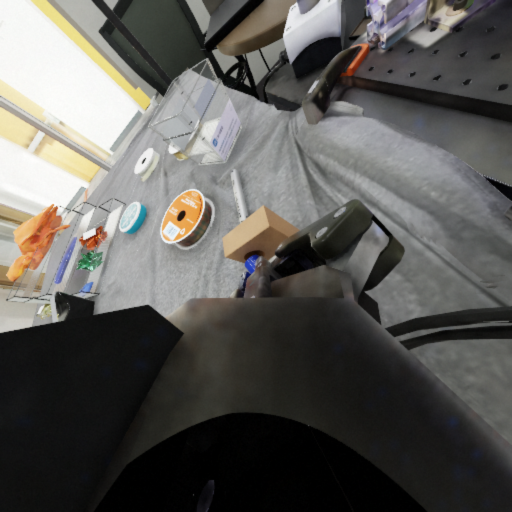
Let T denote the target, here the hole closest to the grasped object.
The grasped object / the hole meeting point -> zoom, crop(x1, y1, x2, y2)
crop(200, 200, 300, 300)
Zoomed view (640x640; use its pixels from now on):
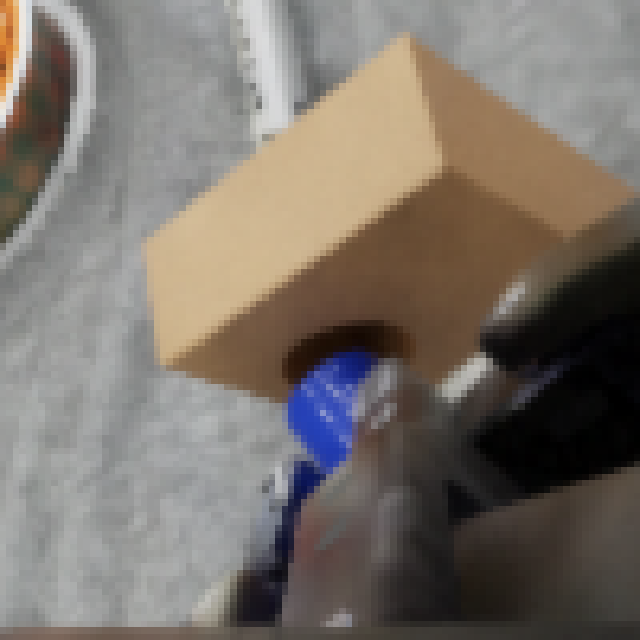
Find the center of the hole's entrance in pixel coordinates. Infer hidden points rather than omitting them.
[349, 359]
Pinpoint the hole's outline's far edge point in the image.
[355, 389]
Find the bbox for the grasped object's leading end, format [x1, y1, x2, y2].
[283, 349, 377, 432]
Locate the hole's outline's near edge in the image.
[342, 325]
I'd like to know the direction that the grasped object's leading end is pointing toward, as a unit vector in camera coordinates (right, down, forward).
[-0.56, -0.66, 0.50]
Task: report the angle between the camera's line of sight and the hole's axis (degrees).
61
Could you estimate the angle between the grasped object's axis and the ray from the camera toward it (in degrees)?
61
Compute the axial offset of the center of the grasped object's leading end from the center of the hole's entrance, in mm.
5
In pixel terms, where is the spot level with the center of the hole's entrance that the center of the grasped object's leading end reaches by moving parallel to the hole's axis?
[325, 360]
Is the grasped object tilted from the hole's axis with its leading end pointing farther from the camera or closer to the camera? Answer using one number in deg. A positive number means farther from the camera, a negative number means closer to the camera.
+5
